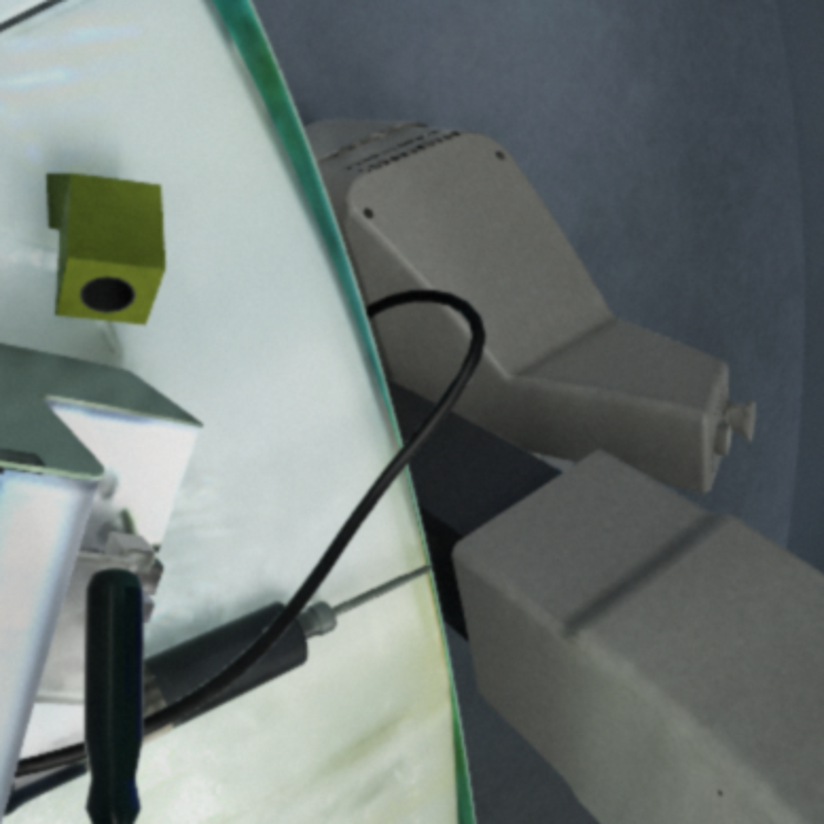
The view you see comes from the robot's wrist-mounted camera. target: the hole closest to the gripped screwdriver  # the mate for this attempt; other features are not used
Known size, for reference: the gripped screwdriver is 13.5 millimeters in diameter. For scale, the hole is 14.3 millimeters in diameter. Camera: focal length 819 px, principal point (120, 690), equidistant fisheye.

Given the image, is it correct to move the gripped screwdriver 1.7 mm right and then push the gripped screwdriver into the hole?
No. That move goes the wrong way. Swing the gripped screwdriver's rear end 10 degrees to the near side, pivoting on its leading end. Move the gripped screwdriver 1.7 mm left. Then slide it straight in.
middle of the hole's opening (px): (107, 295)
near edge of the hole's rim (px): (107, 278)
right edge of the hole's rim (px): (133, 295)
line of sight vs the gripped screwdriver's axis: 77 degrees
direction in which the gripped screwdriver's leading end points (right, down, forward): [0.00, -1.00, 0.08]
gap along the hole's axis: 87.0 mm
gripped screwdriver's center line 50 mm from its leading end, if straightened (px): (114, 780)
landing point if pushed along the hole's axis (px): (113, 295)
